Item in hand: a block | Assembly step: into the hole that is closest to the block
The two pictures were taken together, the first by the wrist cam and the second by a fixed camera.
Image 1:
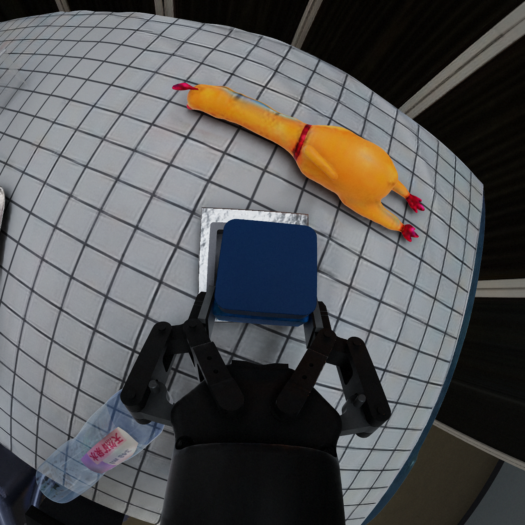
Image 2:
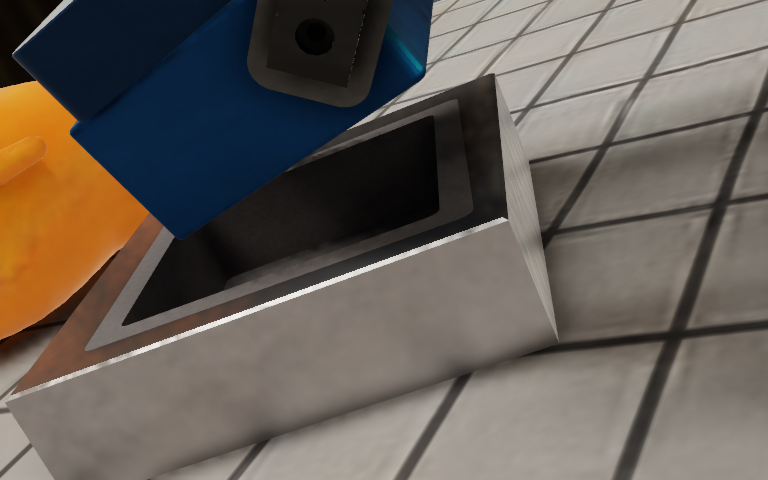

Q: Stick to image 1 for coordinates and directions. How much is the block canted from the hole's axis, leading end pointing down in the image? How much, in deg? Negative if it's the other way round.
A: 15

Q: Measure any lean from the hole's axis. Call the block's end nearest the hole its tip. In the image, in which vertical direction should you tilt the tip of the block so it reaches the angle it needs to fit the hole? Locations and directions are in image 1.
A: Up

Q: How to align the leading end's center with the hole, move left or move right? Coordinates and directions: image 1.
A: left

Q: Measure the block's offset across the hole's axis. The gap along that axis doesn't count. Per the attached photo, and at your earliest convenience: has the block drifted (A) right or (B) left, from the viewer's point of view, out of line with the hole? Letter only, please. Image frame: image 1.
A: A

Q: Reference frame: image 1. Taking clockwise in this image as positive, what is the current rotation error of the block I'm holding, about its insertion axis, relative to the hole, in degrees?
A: +8°

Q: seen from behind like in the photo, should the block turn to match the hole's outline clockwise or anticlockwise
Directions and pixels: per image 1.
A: anticlockwise

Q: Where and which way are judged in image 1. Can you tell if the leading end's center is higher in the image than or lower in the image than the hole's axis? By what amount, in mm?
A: 14.7 mm lower

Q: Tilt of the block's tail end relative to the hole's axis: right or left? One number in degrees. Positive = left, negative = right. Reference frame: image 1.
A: 7

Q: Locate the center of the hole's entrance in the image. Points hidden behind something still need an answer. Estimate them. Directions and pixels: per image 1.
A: [252, 268]

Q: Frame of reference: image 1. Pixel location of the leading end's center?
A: [263, 284]

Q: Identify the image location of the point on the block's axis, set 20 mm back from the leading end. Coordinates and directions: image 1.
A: [265, 277]

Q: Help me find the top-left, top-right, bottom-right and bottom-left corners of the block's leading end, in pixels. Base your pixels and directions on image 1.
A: [230, 241], [305, 252], [299, 330], [217, 320]

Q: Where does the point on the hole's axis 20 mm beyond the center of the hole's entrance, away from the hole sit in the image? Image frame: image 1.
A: [256, 266]

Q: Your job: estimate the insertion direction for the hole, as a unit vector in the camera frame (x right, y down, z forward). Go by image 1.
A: [-0.19, 0.08, 0.98]

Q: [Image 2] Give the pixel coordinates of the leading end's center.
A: [317, 95]

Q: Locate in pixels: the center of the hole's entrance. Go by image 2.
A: [294, 210]

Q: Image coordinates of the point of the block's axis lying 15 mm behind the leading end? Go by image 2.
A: [271, 44]

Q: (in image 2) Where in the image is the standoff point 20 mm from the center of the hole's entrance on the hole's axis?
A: [255, 131]

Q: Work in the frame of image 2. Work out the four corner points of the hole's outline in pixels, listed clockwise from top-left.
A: [192, 208], [444, 109], [437, 213], [108, 334]

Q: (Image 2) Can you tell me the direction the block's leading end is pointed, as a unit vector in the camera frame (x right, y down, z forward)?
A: [0.63, 0.68, 0.38]

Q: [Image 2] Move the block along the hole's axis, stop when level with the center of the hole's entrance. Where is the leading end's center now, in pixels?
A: [356, 179]

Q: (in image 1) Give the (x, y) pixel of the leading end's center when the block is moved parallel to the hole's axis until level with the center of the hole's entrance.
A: [258, 284]

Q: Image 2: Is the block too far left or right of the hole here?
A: right

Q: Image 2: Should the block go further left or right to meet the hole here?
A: left
